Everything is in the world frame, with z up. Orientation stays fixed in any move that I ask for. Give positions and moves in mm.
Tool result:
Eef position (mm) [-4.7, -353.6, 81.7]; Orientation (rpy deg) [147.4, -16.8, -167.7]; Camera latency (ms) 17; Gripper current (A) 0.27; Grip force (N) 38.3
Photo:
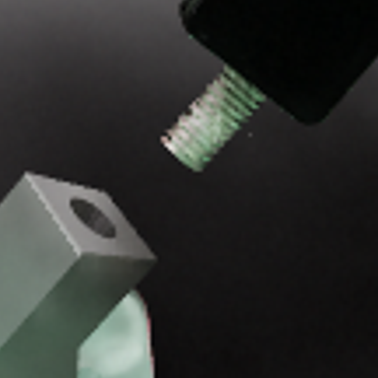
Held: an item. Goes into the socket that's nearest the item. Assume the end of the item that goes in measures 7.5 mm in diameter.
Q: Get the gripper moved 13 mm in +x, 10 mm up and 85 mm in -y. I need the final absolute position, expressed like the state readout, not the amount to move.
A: [8.3, -438.6, 91.7]

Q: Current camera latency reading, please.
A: 17 ms
